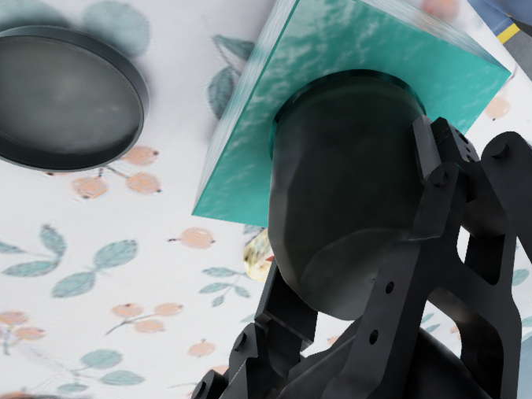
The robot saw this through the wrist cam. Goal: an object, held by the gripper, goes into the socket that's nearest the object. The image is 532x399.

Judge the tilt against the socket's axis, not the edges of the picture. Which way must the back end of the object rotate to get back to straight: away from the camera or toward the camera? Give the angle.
Away from the camera, 4°
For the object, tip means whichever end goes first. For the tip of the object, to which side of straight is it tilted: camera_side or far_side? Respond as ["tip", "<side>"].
["tip", "far_side"]
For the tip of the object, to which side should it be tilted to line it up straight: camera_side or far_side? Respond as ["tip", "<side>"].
["tip", "camera_side"]
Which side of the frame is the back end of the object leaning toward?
Left
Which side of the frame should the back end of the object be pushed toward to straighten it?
Right
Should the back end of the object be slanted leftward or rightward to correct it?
It should be slanted rightward.
